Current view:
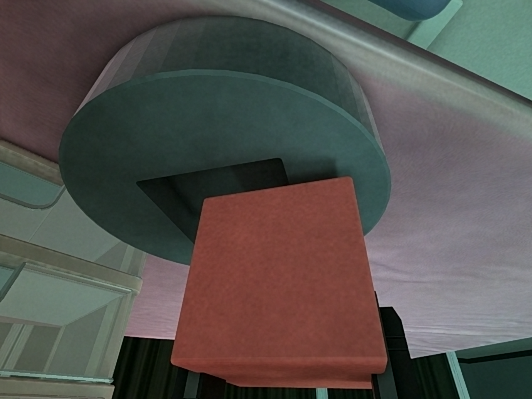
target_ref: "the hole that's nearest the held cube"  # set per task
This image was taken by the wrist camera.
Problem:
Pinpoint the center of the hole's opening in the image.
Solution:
x=231, y=213
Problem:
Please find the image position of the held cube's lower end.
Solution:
x=289, y=227
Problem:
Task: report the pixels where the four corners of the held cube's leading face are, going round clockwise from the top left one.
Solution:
x=202, y=197, x=351, y=173, x=357, y=251, x=249, y=261
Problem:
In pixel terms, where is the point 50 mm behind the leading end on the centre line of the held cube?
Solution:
x=290, y=324
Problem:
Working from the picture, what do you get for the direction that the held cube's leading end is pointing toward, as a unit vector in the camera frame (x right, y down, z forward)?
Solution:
[0.04, -0.79, 0.61]
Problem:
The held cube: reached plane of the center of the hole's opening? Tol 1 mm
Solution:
No
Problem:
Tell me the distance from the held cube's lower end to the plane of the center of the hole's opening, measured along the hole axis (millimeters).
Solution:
10 mm
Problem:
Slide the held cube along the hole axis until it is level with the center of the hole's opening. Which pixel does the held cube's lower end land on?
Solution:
x=288, y=212
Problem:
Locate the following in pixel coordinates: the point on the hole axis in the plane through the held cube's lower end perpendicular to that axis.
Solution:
x=229, y=228
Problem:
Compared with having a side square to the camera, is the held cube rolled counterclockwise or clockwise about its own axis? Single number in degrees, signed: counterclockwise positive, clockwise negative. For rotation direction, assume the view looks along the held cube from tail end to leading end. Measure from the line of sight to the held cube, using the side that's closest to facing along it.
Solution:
+12
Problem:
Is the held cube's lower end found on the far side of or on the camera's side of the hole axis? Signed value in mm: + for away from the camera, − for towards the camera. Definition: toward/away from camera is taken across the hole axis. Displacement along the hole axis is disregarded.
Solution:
-4
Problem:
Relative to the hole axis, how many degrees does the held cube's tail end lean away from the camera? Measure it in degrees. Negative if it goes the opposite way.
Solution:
-2
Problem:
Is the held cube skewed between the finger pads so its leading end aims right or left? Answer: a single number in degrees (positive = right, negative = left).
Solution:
0
